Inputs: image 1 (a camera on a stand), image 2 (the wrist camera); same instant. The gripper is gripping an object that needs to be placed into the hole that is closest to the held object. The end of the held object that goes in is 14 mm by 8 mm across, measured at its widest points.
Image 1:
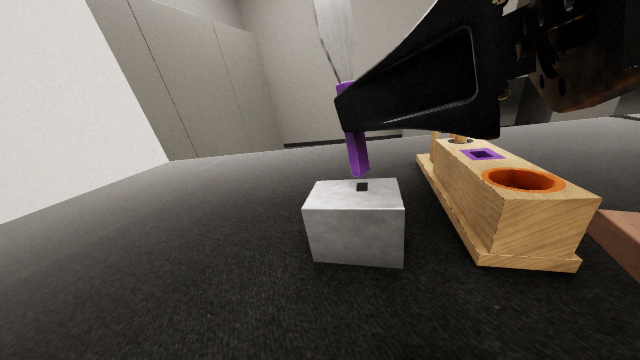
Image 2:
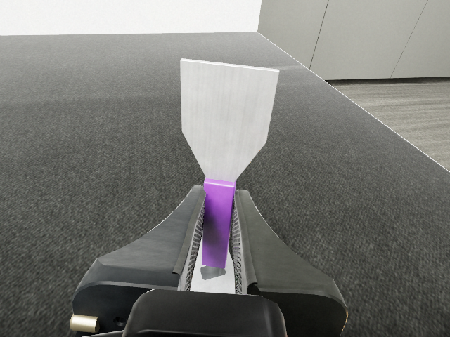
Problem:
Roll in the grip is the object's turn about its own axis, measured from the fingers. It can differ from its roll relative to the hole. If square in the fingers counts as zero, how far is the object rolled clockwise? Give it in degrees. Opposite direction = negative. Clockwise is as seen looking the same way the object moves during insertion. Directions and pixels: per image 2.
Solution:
6.1
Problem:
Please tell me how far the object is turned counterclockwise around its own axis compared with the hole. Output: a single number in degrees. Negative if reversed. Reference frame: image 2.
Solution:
-27.2
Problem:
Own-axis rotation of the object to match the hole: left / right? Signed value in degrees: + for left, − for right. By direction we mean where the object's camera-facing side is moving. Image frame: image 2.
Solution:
-27.2
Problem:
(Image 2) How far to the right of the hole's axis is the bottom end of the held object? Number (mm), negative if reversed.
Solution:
0.3
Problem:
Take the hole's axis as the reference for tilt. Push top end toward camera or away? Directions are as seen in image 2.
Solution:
toward
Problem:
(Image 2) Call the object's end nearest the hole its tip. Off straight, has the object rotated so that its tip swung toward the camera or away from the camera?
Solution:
Toward the camera
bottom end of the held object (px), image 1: (361, 173)
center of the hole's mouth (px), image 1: (361, 186)
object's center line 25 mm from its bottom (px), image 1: (355, 140)
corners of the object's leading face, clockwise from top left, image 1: (351, 177), (361, 169), (370, 170), (361, 178)
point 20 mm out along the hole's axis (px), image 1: (359, 162)
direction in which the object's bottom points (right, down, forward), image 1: [0.23, 0.90, 0.36]
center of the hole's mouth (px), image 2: (212, 270)
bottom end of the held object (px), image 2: (214, 261)
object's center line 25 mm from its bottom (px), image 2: (216, 233)
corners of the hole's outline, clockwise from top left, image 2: (199, 267), (222, 261), (226, 274), (203, 280)
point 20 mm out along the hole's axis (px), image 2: (214, 252)
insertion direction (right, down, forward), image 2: [-0.07, 0.75, 0.66]
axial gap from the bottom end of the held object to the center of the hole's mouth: 10.8 mm
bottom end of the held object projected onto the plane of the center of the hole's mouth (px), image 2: (213, 271)
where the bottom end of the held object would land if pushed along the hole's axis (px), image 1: (362, 186)
